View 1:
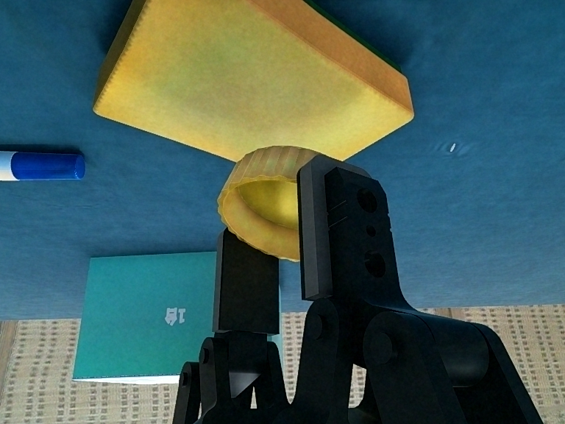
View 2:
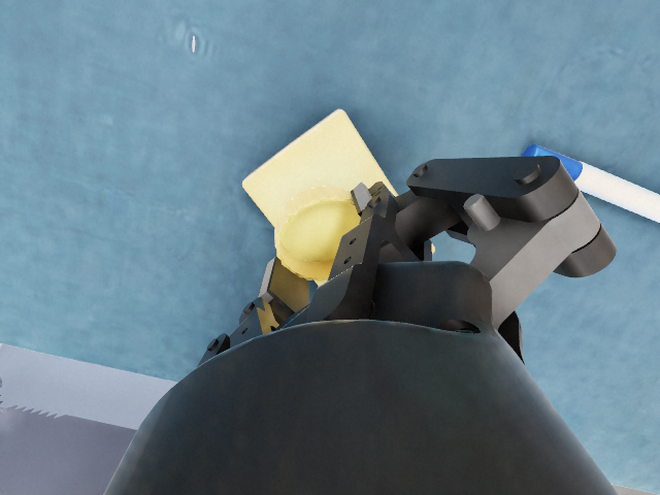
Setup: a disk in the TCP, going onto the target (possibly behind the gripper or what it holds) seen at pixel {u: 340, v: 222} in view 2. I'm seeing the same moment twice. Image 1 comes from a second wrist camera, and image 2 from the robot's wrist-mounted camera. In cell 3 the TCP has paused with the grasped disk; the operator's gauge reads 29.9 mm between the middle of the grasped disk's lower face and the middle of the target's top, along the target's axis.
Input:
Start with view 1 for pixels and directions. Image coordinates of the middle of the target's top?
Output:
(259, 112)

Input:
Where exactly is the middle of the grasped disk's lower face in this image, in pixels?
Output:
(297, 191)

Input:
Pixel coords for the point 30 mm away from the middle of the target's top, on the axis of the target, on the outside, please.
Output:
(260, 187)

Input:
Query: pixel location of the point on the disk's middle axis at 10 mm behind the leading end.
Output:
(291, 214)

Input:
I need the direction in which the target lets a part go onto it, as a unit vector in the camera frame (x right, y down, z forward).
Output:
[-0.03, -0.91, 0.41]

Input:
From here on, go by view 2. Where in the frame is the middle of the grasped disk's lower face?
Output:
(321, 226)

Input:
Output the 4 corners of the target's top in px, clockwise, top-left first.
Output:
(234, 187), (341, 106), (438, 253), (339, 315)

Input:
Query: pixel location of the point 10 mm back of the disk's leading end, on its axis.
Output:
(325, 238)

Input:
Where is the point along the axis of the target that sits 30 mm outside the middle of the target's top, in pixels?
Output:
(343, 240)

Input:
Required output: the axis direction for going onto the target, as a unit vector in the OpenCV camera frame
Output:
[-0.02, -0.36, 0.93]

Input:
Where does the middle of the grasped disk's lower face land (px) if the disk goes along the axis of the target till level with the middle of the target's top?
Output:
(321, 209)

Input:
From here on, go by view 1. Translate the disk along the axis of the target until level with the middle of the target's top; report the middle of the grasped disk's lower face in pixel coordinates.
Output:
(293, 118)

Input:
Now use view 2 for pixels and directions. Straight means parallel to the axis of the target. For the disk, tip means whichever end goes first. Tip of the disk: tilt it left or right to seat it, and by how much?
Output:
Right by 10°

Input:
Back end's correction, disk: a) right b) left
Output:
b

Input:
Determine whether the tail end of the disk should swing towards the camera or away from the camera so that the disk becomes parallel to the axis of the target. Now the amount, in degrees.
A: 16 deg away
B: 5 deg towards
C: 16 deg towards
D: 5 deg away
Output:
C

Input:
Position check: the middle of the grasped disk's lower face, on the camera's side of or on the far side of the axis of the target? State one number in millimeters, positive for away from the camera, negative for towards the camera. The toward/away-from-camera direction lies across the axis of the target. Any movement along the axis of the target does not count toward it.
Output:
-8

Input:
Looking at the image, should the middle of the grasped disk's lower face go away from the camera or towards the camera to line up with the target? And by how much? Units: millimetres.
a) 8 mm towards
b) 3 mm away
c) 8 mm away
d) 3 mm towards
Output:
c

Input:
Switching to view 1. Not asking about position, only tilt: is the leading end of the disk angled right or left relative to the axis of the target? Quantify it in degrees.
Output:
15 deg right

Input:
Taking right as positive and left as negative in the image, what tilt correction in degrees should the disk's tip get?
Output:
-15°
